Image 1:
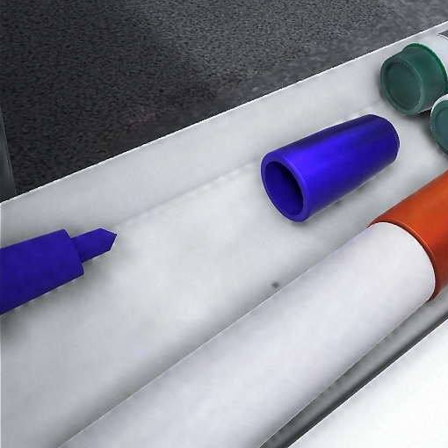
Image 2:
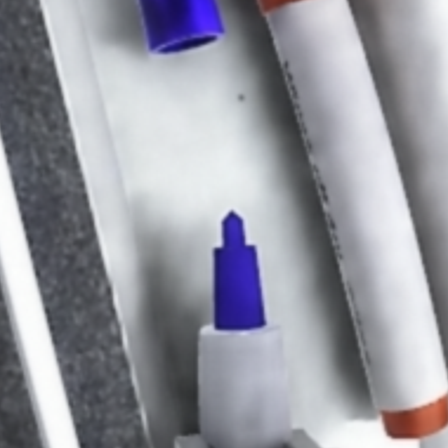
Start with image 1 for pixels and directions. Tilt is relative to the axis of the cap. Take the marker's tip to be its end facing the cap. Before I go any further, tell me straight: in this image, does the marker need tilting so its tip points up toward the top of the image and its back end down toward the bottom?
Yes
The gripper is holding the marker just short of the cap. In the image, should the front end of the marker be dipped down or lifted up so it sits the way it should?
up
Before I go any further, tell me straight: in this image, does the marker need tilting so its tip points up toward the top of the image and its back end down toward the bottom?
Yes
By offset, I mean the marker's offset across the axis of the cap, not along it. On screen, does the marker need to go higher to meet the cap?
No
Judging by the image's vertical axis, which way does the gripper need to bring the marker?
Down
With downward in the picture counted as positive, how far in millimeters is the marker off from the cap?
-6.0 mm
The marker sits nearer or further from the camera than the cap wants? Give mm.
Nearer, 4.0 mm.
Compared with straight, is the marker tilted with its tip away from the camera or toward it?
It's tilted with its tip toward the camera.
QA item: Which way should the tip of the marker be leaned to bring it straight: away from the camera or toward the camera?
The tip should be leaned 7° away from the camera.
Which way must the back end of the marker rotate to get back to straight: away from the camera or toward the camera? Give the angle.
Toward the camera, 7°
